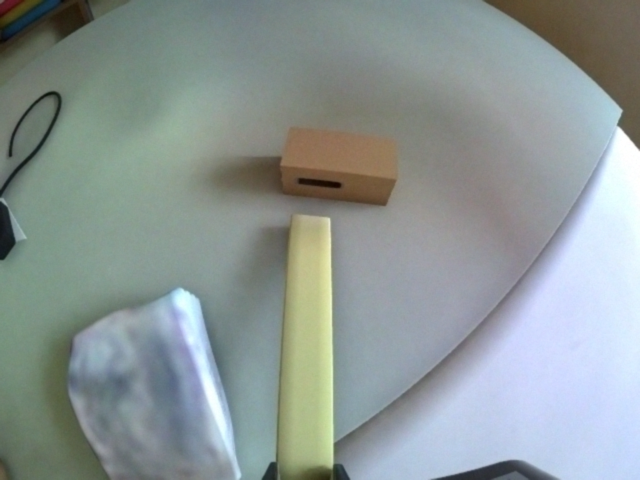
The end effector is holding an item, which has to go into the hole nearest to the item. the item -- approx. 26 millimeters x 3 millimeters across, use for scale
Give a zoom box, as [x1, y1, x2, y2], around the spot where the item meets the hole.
[250, 160, 440, 350]
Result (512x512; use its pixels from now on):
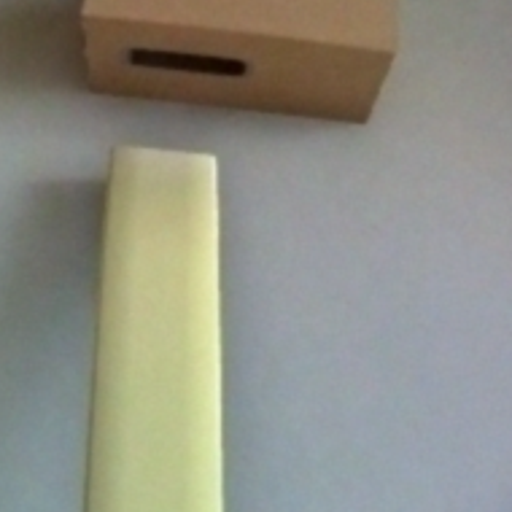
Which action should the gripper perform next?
Tilt the item's tail end 5° to the left and 11° away from the viewer, pivoting on its leading end. Roll it 5° anticlockwise, as seen from its tail end. Shift the item 2.5 mm to the right and 10.3 mm toward the viewer. Then push it straight in.
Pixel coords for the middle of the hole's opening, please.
(185, 62)
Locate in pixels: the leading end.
(163, 154)
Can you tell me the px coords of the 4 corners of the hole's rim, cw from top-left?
(125, 47), (247, 60), (244, 77), (126, 64)
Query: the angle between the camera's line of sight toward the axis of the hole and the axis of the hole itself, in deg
53
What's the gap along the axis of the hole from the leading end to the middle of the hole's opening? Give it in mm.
21.1 mm
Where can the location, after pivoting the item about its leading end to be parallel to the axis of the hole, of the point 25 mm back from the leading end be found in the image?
(150, 246)
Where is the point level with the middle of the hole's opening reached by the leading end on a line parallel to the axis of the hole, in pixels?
(172, 84)
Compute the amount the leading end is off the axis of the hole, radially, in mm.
10.6
